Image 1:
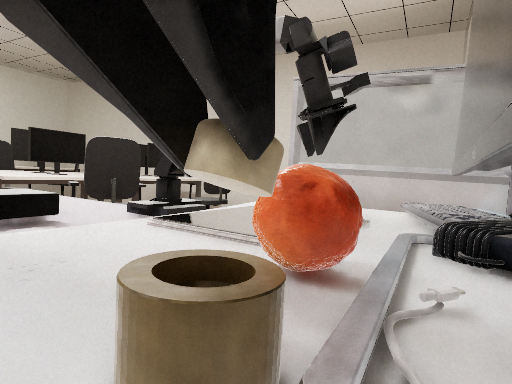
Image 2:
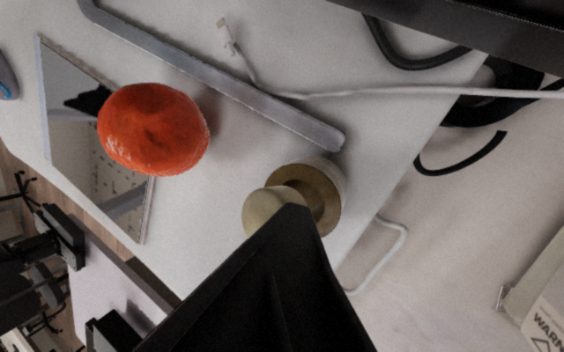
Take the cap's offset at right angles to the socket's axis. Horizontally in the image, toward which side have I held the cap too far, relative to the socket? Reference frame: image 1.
The right.
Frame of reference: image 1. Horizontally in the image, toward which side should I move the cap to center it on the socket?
The left.
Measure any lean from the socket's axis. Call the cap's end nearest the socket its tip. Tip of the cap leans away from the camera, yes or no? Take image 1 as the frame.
No
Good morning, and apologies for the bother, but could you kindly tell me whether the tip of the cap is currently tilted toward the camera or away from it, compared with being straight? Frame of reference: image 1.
Toward
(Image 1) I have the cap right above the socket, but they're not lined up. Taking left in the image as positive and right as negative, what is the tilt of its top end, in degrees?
-13°
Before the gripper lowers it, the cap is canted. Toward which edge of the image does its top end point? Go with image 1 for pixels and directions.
Right
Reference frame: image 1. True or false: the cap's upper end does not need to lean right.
true
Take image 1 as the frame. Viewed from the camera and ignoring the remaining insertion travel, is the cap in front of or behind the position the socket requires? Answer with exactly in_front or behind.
in_front
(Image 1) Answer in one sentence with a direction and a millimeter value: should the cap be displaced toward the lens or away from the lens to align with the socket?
It should be displaced 3.2 mm away from the lens.
